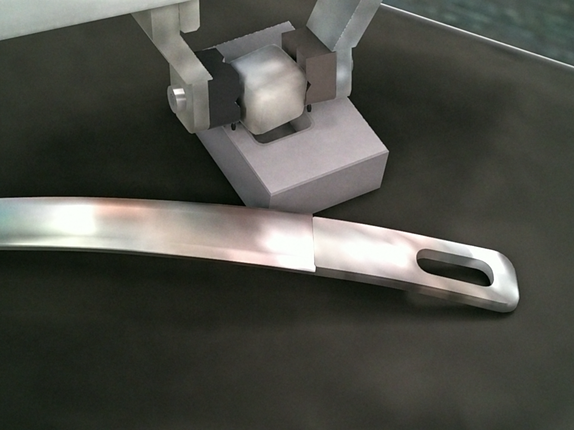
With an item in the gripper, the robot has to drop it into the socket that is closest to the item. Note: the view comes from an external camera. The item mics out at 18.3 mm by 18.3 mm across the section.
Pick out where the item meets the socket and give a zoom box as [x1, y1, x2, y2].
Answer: [150, 60, 310, 220]
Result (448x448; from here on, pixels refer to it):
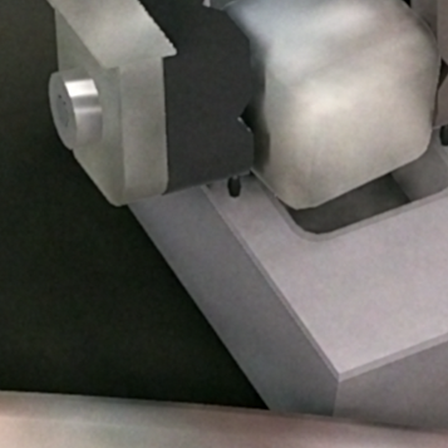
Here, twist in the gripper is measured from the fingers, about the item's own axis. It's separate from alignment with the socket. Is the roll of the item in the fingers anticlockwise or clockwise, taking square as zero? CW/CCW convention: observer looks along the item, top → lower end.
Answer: Anticlockwise
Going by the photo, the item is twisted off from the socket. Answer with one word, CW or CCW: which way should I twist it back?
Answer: CW
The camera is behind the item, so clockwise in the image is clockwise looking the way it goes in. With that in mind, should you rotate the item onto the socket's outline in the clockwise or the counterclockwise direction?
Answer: Rotate it in the clockwise direction.
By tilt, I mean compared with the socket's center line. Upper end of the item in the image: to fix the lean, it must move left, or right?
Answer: right
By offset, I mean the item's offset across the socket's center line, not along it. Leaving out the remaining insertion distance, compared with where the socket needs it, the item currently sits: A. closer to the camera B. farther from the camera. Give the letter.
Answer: A
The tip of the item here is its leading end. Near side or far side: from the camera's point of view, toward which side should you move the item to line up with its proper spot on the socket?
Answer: Far side
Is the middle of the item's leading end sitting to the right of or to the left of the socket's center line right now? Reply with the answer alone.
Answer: Left
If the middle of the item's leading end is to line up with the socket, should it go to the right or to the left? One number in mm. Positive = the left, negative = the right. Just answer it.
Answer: -2.7
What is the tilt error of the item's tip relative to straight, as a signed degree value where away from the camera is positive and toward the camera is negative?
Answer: -3°
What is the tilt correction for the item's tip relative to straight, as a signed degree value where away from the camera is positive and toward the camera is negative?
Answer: +3°
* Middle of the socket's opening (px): (340, 151)
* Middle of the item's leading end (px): (315, 144)
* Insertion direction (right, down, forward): [-0.12, 0.62, 0.77]
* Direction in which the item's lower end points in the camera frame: [-0.09, 0.67, 0.74]
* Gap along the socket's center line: 4.3 mm
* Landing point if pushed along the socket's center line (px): (311, 171)
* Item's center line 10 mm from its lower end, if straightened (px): (326, 80)
